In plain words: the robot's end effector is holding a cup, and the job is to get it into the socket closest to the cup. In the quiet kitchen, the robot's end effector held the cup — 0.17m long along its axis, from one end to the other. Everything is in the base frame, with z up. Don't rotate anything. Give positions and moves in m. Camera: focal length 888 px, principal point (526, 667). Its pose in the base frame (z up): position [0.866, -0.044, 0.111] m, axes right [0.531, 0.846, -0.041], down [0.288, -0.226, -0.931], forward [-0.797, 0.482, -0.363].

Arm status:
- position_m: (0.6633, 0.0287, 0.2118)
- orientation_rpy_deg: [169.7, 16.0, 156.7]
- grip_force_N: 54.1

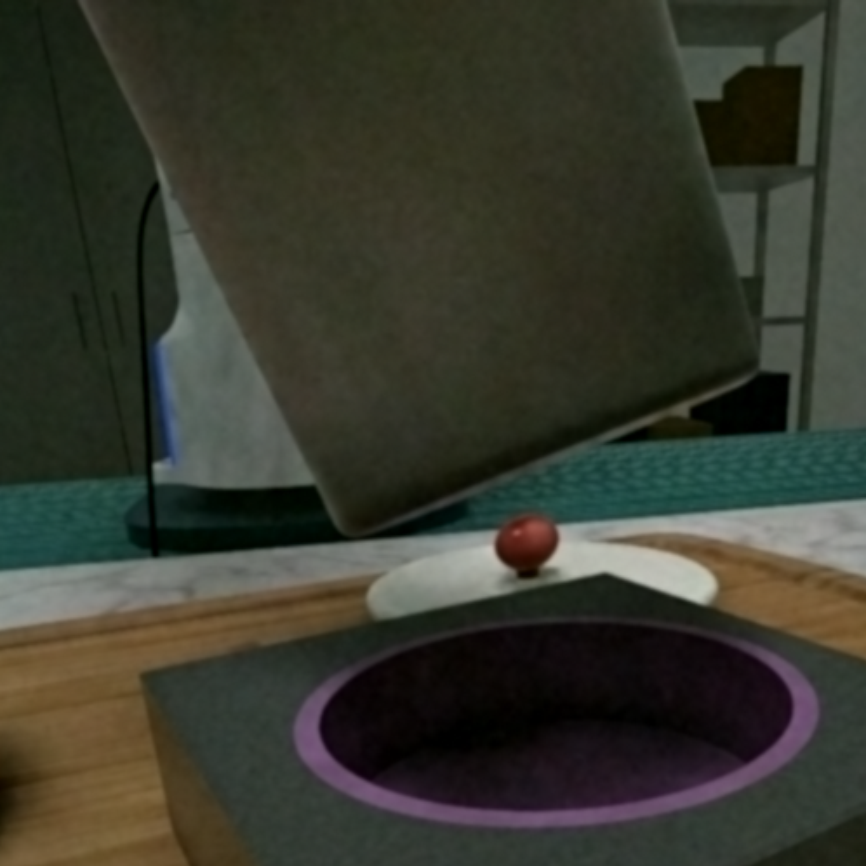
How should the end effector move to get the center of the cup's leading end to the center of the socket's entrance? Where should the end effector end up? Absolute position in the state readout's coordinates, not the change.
(0.6757, 0.0200, 0.1767)
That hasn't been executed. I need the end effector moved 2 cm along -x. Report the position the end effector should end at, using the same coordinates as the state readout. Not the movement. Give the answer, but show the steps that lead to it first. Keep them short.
Now at (0.6633, 0.0287, 0.2118)
Move by (-0.0200, 0.0000, 0.0000)
x: 0.6633 - 0.0200 = 0.6433
y: 0.0287 + 0.0000 = 0.0287
z: 0.2118 + 0.0000 = 0.2118
=> (0.6433, 0.0287, 0.2118)
